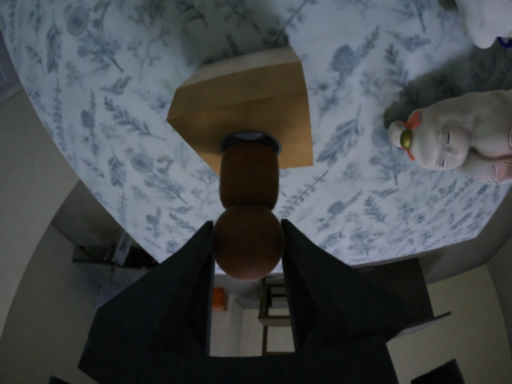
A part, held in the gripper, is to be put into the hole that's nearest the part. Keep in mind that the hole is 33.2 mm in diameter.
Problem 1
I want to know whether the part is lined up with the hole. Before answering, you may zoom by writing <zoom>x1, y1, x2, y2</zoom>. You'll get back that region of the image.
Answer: <zoom>160, 60, 430, 330</zoom>
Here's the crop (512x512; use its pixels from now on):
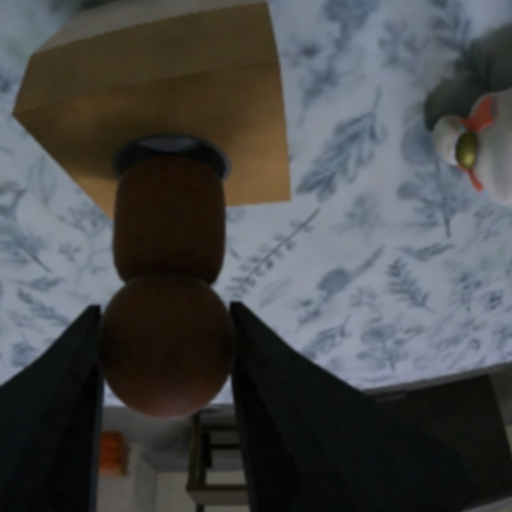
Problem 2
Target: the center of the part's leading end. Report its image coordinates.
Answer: (170, 182)
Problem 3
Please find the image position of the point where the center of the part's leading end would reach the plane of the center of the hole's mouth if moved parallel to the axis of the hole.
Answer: (171, 166)
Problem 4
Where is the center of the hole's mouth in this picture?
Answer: (171, 169)
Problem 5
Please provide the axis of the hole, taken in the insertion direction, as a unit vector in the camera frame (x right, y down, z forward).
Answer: [0.02, -0.93, 0.36]
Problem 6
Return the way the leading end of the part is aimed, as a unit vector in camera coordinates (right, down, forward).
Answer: [0.02, -0.93, 0.36]
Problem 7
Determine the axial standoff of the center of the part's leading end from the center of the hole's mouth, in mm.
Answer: 5.7 mm
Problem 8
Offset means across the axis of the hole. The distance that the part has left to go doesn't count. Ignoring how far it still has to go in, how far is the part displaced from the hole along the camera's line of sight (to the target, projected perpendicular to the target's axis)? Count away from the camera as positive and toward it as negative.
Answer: -1.8 mm
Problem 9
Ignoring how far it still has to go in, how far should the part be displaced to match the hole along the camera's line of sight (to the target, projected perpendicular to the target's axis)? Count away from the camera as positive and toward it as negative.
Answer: +1.8 mm
